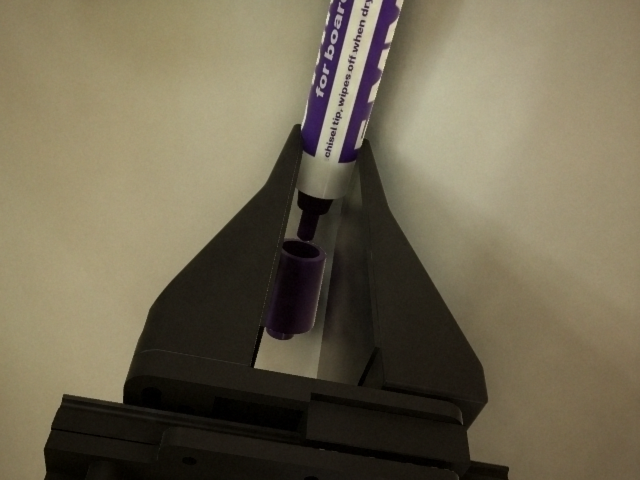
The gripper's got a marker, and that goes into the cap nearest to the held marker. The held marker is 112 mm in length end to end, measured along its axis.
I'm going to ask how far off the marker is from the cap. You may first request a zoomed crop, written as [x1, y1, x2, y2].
[200, 120, 370, 290]
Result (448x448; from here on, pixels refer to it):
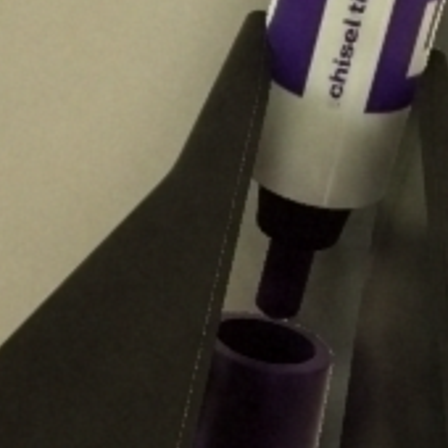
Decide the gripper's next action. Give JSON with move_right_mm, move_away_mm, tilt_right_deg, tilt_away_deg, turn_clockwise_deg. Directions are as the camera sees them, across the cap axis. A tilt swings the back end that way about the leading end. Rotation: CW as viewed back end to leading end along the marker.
{"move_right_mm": -0.3, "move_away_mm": -3.3, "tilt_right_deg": -1, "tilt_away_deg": 10, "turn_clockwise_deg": 0}
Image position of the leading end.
(273, 320)
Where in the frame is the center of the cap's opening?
(265, 340)
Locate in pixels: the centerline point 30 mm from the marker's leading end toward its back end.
(337, 76)
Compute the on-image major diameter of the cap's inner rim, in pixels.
103 px
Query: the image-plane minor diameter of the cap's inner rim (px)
41 px
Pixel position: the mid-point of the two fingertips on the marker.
(341, 77)
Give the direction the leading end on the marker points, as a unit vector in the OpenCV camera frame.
[-0.23, 0.82, 0.52]
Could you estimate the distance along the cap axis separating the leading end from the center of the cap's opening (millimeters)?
1.2 mm
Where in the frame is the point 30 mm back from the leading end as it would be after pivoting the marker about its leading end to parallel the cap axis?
(338, 60)
